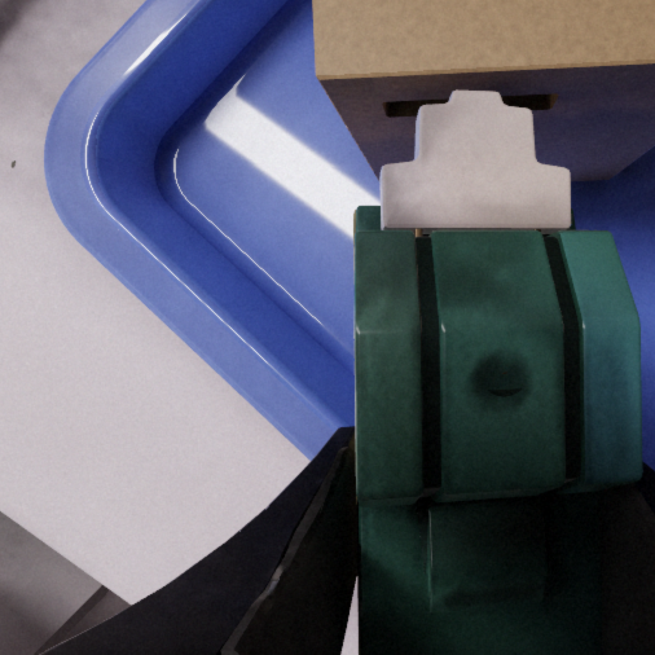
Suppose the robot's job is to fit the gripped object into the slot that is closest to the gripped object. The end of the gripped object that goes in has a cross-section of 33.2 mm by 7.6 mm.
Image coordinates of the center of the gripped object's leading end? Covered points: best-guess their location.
(472, 97)

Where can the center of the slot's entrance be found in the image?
(469, 105)

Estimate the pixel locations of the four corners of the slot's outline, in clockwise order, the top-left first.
(381, 102), (559, 93), (551, 109), (386, 117)

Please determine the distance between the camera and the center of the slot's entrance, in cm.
12.0 cm

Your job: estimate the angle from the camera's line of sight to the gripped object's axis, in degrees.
69 degrees

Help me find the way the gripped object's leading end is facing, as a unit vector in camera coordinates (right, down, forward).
[-0.02, -1.00, 0.04]

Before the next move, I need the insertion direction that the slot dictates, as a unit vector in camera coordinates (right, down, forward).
[-0.05, -1.00, 0.03]

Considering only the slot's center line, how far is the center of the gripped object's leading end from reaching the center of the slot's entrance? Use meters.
0.003 m

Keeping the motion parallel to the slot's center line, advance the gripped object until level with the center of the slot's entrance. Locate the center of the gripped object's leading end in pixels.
(471, 78)

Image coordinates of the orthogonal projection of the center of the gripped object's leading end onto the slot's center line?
(470, 122)

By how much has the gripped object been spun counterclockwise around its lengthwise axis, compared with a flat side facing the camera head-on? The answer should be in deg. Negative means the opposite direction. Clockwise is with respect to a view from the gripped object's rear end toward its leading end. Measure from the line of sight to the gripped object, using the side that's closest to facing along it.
-11

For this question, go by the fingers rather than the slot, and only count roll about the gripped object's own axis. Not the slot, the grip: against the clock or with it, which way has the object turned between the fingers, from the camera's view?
with

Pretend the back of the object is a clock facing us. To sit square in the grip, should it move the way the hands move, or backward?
It should move backward, 8°.

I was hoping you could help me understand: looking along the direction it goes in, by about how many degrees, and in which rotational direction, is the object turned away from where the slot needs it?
8° clockwise

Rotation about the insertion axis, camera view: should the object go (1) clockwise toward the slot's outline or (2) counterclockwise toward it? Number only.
2

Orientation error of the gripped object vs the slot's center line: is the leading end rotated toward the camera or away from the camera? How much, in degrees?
Away, 1 degree

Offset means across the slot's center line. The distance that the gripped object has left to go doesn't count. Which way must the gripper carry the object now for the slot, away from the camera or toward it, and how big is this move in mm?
Away from the camera, 14 mm.

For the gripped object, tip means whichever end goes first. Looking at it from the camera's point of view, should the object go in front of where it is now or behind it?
behind

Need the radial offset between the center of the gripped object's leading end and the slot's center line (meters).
0.014 m
